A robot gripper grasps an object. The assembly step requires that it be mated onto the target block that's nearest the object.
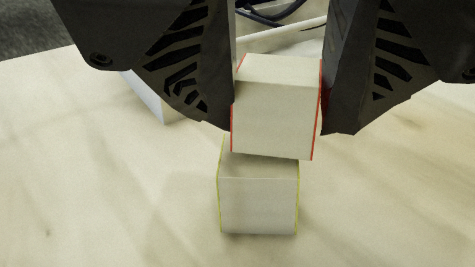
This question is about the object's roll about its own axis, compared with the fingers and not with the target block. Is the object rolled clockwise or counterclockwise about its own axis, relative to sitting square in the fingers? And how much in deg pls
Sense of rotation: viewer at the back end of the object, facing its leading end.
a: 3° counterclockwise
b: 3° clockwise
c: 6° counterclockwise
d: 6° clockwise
d

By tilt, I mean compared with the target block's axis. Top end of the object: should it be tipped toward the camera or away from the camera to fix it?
toward

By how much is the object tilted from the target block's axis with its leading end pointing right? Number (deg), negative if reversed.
-3

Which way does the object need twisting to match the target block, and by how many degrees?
Counterclockwise, 6°

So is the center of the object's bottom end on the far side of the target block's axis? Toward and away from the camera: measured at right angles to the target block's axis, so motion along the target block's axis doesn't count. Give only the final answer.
Yes

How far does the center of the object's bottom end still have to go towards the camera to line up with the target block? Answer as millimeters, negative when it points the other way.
7
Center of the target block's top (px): (258, 153)
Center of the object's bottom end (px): (274, 137)
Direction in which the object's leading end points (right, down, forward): [-0.02, 0.87, 0.50]
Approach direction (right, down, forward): [0.04, 0.83, 0.55]
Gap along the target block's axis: 3 mm
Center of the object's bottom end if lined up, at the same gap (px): (258, 148)
